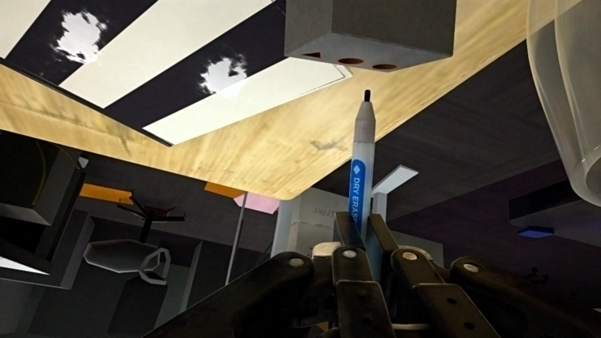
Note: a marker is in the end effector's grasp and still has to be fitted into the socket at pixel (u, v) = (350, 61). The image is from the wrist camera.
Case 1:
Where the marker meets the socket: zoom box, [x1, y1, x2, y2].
[280, 30, 450, 200]
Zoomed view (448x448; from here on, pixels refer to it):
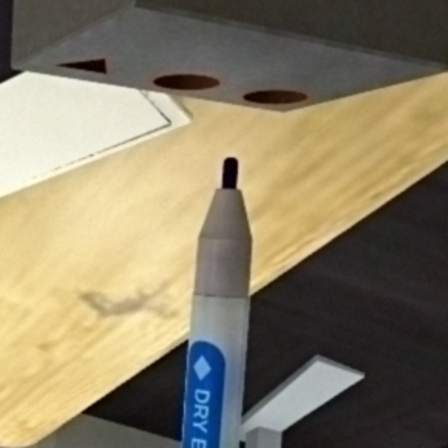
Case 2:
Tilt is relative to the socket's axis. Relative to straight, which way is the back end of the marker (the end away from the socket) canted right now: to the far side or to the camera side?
Far side
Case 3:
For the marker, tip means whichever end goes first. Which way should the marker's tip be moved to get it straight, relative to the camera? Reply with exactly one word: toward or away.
away
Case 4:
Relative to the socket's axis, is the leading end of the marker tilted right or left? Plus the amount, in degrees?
Right, 0.8°
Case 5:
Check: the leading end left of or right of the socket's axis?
Right
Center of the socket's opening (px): [186, 82]
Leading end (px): [231, 157]
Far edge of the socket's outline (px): [186, 90]
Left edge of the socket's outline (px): [153, 82]
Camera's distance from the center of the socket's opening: 16.4 cm
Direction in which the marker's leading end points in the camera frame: [0.04, -0.99, -0.17]
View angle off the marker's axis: 87.0°
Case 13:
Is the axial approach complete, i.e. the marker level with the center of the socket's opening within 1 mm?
No
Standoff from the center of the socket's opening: 11.7 mm
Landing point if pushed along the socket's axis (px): [235, 83]
